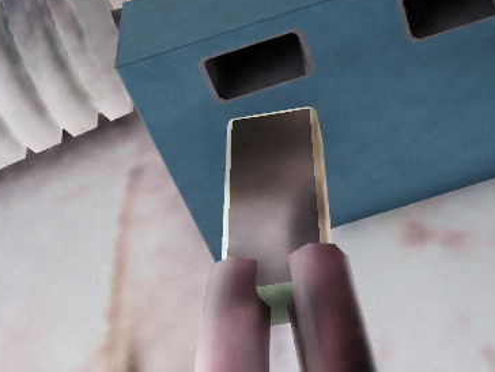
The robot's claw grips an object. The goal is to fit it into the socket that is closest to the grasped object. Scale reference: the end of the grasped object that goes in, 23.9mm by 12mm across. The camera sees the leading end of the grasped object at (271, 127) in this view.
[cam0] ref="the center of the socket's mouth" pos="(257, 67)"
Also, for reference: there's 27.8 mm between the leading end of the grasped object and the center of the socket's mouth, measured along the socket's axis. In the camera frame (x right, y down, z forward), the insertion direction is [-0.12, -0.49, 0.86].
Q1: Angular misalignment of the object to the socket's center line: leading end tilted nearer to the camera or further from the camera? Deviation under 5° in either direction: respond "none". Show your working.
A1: If it were straight, the object would be seen about 39° from end-on
It's seen about 42° from end-on
Its rear end leans 42 - 39 = 3° further from the camera, so its leading end points nearer to the camera
Final answer: none

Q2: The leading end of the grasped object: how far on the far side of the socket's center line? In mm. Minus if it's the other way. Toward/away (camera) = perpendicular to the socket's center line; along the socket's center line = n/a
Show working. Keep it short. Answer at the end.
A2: Leading end at (271, 127), socket at (257, 67)
Gap along the axis ≈ 27.8 mm
Pushed straight in, it lands at (263, 62)
Its miss has a component of 3.6 px nearer to the camera
Scale that way ≈ 2.97 px/mm
Offset = 3.6 / 2.97 = 1.2 mm
Final answer: -1.2

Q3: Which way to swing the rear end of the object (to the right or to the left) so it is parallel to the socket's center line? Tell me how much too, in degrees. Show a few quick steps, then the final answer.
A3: Leading end at (271, 127)
50 mm back along its center line: (294, 295)
If it were straight, that would be at (293, 288)
The difference has a component of 0.4 px to the right
At about 5.05 px/mm, that's 0.4 / 5.05 = 0.1 mm
Its rear end leans asin(0.1 / 50) = 0° that way
Final answer: 0°

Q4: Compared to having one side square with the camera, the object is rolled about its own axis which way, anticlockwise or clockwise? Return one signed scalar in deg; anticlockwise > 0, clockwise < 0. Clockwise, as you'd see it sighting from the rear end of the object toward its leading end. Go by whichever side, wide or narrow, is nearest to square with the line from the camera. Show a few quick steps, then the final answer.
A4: Across its leading end, its midline runs from (231, 135) to (311, 118)
Square to the camera, that would run from (230, 133) to (312, 121)
So it's rolled about 5° anticlockwise
Final answer: 5

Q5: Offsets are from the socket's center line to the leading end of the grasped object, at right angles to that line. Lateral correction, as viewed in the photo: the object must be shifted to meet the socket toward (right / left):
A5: Left

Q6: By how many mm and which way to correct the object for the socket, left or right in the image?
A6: 1.6 mm left

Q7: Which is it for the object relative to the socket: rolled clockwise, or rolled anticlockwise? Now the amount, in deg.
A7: 7° clockwise

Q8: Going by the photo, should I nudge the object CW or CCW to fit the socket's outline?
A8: Nudge it 7° CCW.

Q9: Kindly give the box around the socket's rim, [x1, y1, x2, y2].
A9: [202, 30, 311, 102]

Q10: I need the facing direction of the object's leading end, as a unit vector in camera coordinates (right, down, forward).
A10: [-0.13, -0.52, 0.84]
